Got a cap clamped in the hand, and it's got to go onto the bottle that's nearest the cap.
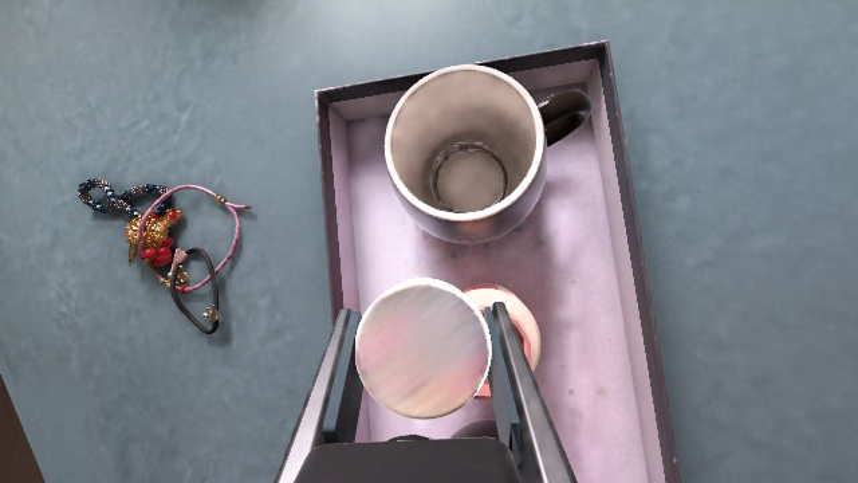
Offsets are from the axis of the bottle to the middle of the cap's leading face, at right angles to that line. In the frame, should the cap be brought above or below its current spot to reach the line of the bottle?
Below
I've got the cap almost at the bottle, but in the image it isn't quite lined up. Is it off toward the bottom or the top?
top
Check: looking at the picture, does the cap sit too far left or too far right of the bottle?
Too far left
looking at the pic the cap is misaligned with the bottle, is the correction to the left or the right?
to the right
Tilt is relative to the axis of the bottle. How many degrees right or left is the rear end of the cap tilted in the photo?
9° right.
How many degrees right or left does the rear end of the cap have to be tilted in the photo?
9° left.
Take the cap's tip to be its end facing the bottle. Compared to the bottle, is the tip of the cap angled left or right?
Left.
